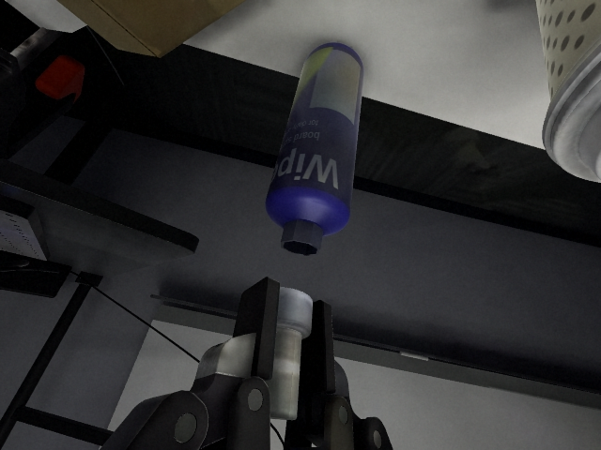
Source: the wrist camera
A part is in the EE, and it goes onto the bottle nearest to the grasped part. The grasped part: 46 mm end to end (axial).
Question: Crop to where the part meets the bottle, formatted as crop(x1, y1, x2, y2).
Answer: crop(160, 210, 400, 450)
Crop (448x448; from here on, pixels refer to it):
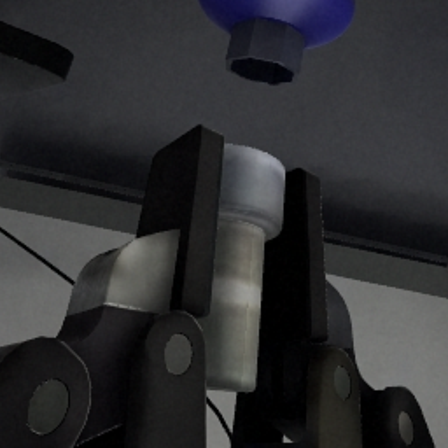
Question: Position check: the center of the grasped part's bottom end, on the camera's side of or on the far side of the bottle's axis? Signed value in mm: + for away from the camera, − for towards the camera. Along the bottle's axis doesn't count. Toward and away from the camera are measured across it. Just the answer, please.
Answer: -2
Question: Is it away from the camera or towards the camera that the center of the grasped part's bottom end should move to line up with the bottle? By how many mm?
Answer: 2 mm away
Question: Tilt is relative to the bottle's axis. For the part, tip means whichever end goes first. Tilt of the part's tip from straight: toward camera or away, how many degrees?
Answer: Away, 16°
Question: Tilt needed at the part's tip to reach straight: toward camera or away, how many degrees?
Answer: Toward, 16°
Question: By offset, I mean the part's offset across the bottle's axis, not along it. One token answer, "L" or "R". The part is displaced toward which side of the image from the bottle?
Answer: L
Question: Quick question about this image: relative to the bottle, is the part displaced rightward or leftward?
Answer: It's displaced leftward.
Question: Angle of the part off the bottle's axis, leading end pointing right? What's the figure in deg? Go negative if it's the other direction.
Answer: -5
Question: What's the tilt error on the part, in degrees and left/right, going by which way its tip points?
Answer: 5° left
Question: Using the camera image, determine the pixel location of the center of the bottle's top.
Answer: [261, 71]
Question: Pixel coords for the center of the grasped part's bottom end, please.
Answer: [231, 168]
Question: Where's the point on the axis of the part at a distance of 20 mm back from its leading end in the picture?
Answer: [221, 249]
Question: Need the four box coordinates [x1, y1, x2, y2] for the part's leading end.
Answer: [177, 143, 285, 189]
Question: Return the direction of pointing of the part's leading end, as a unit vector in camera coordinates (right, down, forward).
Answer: [0.06, -0.75, 0.65]
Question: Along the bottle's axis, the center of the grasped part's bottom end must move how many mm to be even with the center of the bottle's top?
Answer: 29 mm
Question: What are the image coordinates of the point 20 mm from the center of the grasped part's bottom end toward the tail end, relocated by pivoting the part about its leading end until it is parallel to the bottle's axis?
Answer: [214, 251]
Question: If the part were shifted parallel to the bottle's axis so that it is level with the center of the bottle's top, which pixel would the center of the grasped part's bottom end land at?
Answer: [251, 67]
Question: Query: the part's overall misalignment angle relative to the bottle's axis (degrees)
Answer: 17
